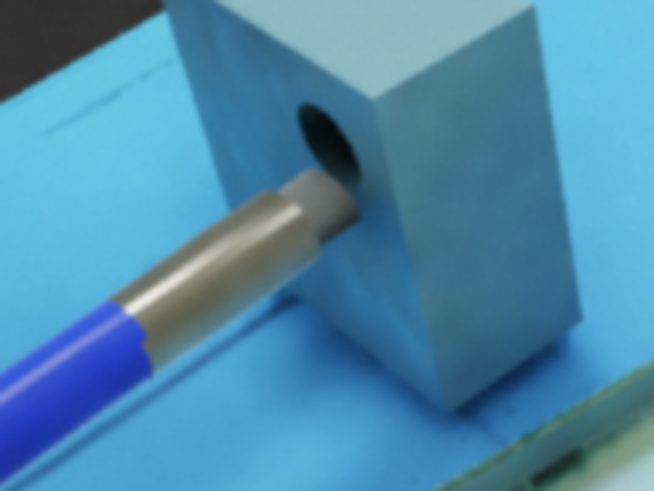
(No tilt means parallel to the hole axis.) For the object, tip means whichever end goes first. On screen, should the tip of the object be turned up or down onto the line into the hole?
down
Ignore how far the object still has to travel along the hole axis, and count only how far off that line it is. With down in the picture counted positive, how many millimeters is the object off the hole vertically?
4.5 mm
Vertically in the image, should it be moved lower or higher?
Higher
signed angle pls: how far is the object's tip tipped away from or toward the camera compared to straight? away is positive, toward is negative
+6°
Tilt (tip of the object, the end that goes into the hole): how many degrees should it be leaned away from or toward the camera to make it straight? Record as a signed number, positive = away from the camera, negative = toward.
-6°
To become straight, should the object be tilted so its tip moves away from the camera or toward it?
It should be tilted so its tip moves toward the camera.
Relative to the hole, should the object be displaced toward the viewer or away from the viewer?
Toward the viewer
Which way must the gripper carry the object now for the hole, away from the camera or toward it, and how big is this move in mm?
Toward the camera, 2.0 mm.
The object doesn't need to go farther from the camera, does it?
No, it doesn't.
